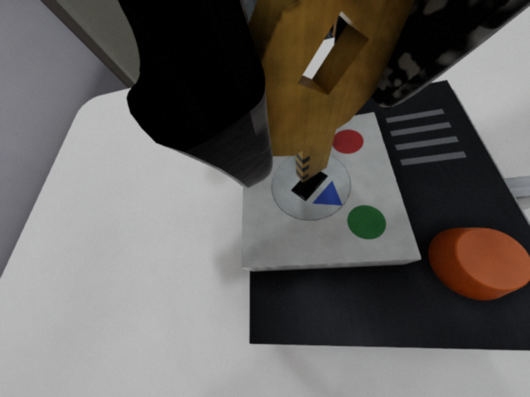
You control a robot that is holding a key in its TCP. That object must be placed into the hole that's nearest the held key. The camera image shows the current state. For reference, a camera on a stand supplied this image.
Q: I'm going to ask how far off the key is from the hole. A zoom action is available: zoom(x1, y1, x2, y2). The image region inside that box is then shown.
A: zoom(250, 60, 410, 220)
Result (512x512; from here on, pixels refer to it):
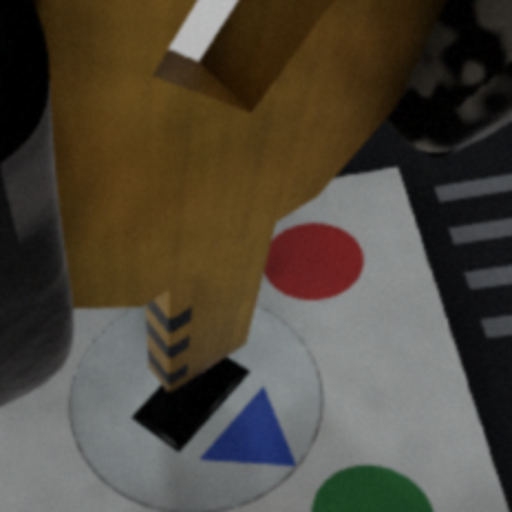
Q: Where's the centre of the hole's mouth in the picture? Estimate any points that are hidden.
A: (190, 394)
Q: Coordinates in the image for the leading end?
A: (196, 366)
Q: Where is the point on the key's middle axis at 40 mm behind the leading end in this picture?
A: (228, 48)
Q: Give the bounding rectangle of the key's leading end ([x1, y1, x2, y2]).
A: [154, 334, 238, 398]
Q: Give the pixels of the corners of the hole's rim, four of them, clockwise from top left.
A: (202, 347), (242, 372), (178, 445), (138, 416)
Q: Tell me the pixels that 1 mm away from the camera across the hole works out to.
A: 7.4
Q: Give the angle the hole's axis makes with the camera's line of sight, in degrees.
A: 27°
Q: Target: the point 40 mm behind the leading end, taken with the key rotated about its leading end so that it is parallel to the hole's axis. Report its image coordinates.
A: (180, 11)
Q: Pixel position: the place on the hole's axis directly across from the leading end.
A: (188, 364)
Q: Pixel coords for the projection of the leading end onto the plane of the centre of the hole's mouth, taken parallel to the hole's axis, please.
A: (197, 396)
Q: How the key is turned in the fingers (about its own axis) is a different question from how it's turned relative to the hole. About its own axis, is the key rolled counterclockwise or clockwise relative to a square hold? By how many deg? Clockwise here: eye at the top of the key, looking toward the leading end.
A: Counterclockwise, 3°
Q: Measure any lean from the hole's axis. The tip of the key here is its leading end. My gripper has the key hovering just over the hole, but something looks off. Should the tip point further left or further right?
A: Further right.
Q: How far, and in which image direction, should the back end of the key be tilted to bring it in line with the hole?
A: 3° to the left
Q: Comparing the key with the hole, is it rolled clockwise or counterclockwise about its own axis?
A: Clockwise
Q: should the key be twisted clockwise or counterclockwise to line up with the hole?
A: counterclockwise
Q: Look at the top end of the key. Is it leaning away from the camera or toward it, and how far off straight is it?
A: Toward the camera, 5 degrees
